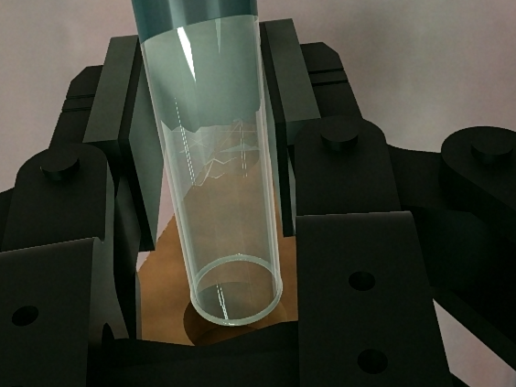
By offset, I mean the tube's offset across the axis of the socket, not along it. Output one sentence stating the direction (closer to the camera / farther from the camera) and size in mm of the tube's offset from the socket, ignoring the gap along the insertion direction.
The tube is 1.9 mm farther from the camera.
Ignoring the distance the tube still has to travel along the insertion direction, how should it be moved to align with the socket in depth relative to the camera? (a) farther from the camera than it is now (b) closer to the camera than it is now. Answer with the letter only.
b
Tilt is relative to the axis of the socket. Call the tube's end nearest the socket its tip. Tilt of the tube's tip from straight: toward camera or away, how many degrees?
Away, 2°
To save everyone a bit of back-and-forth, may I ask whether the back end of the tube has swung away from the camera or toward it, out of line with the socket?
Toward
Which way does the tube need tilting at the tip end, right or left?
Left
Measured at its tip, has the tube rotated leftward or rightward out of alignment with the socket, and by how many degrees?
Rightward, 6°
